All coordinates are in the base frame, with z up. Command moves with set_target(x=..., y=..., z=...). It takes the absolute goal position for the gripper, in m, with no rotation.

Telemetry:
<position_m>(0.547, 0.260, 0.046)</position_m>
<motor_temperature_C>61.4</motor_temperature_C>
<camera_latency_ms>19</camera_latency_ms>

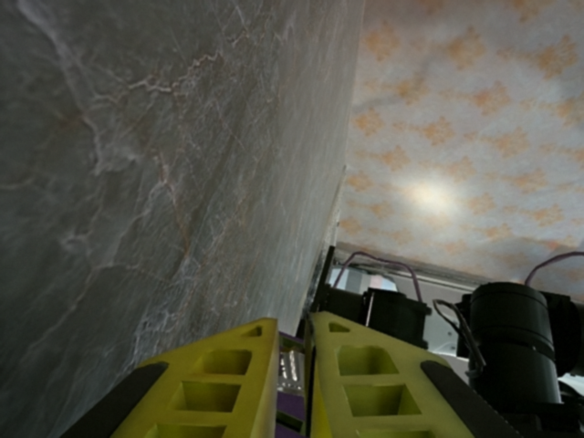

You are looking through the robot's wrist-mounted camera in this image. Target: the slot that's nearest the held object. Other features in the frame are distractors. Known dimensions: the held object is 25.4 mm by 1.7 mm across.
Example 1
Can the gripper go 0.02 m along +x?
set_target(x=0.567, y=0.260, z=0.046)
